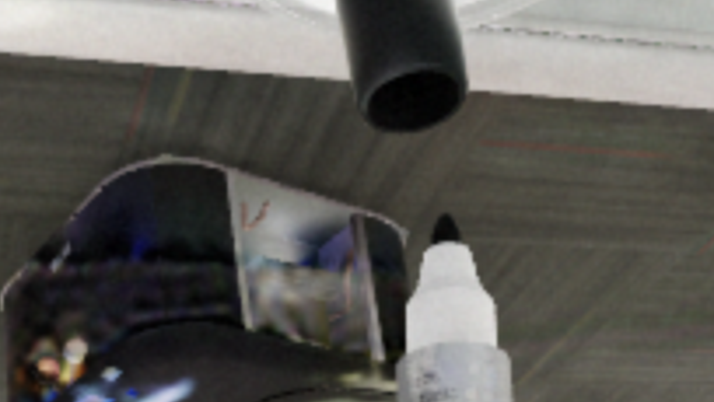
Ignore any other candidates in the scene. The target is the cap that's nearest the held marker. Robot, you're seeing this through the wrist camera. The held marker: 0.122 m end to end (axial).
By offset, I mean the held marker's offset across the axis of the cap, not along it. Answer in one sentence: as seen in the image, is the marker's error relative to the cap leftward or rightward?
Its error is rightward.
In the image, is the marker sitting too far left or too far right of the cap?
Right
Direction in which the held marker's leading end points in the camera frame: [0.01, -0.94, 0.34]
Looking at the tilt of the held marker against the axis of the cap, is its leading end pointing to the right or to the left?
Right
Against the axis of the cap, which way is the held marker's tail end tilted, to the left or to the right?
Left
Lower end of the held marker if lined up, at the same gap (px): (428, 184)
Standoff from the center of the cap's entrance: 14.1 mm
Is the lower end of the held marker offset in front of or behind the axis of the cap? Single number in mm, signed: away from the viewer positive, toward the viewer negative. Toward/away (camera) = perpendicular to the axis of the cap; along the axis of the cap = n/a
9.1
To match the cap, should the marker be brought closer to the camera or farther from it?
Closer
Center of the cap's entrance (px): (413, 101)
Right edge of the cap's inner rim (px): (460, 90)
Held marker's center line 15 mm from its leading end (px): (449, 306)
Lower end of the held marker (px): (444, 215)
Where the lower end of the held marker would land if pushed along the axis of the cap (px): (429, 135)
